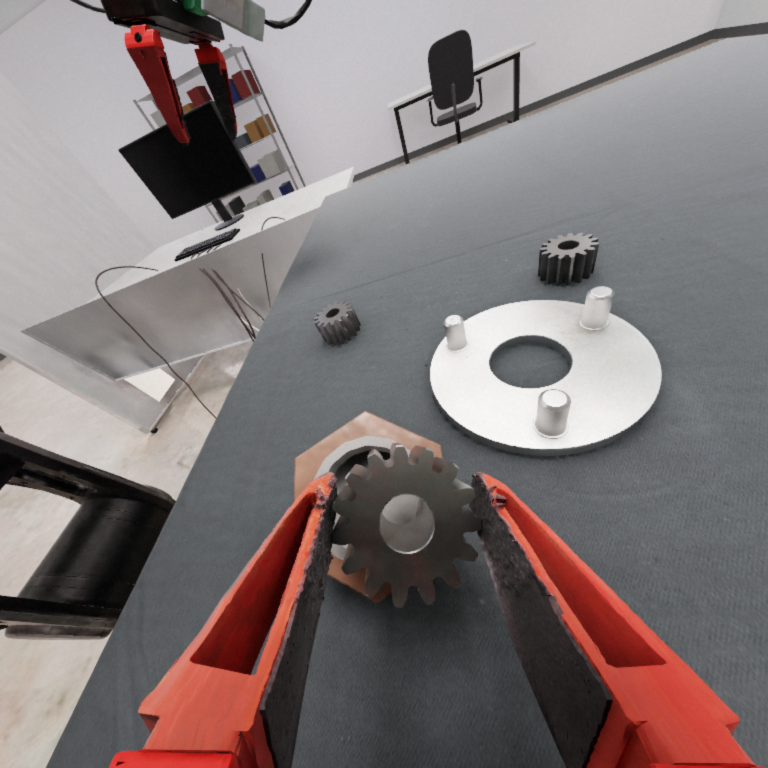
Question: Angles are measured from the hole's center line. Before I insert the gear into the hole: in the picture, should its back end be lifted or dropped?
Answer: Lifted
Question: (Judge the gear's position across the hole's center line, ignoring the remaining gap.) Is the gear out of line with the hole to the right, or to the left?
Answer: right
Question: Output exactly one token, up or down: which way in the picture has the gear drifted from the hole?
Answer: down
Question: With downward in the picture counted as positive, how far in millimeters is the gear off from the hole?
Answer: +1.6 mm
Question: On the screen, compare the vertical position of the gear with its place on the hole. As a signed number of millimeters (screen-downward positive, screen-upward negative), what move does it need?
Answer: -1.6 mm
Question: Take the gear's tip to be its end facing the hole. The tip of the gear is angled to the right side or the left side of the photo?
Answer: It is angled to the left side.
